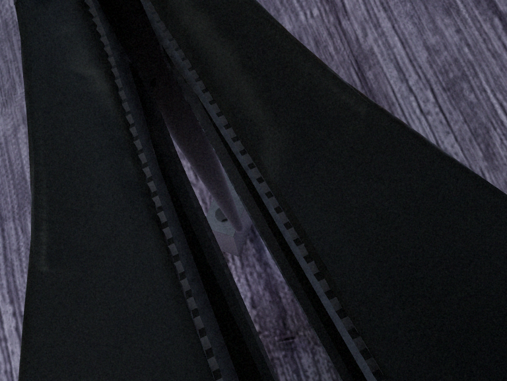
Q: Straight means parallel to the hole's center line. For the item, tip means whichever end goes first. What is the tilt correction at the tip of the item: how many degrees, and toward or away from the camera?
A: 9° toward the camera

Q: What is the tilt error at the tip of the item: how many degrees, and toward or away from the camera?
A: 9° away from the camera

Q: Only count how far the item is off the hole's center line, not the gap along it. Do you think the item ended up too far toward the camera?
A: Yes

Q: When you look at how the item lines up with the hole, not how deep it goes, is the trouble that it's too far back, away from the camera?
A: No

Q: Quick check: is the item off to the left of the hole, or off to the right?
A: It's off to the right.
